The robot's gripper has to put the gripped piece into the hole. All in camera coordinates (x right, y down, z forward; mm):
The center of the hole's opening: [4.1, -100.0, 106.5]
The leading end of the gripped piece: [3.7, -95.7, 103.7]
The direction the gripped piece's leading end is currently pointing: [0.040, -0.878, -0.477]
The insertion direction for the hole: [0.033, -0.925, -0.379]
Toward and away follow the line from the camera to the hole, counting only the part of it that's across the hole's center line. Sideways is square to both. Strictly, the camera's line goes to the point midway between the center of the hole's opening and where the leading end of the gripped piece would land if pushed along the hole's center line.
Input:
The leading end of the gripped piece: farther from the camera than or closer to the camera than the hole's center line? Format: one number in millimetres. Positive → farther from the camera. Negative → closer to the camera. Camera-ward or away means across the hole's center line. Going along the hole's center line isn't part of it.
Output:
-4.2
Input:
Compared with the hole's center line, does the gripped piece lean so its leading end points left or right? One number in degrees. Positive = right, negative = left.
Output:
0.5
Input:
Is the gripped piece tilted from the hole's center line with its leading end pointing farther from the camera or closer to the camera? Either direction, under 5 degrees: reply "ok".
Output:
closer
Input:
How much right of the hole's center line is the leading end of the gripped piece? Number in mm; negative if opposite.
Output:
-0.2
